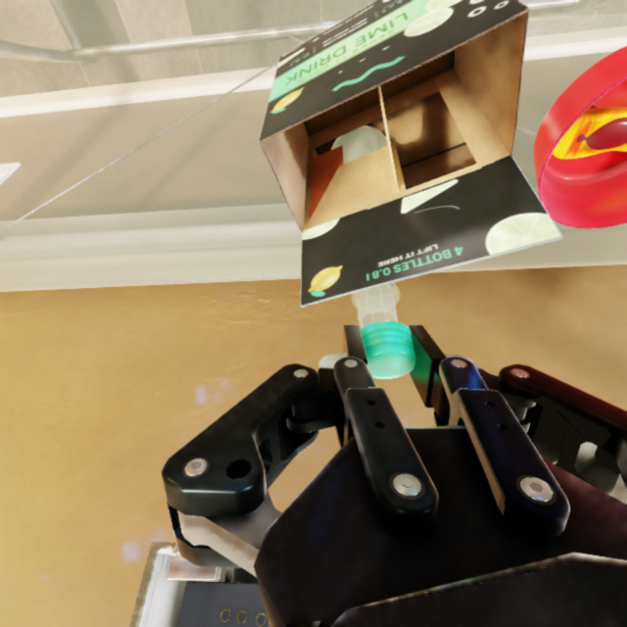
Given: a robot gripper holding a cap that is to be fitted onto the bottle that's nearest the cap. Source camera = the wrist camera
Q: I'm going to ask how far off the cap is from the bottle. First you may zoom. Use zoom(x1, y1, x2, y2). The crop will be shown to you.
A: zoom(320, 280, 420, 380)
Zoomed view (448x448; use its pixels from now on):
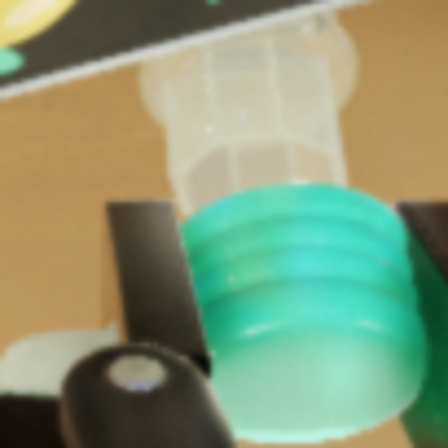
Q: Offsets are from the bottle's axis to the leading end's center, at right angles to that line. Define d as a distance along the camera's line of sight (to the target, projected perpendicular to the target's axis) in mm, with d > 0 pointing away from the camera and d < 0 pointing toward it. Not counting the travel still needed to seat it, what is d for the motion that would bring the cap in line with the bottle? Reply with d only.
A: 4.3
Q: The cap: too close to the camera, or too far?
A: Too close
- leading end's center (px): [282, 249]
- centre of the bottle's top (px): [259, 183]
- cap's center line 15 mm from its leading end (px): [300, 373]
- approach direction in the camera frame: [0.02, -0.80, 0.60]
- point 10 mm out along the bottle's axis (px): [267, 257]
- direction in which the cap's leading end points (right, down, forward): [0.00, -0.79, 0.61]
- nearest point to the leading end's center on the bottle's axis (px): [269, 272]
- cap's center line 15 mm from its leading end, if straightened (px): [297, 374]
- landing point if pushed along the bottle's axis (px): [272, 159]
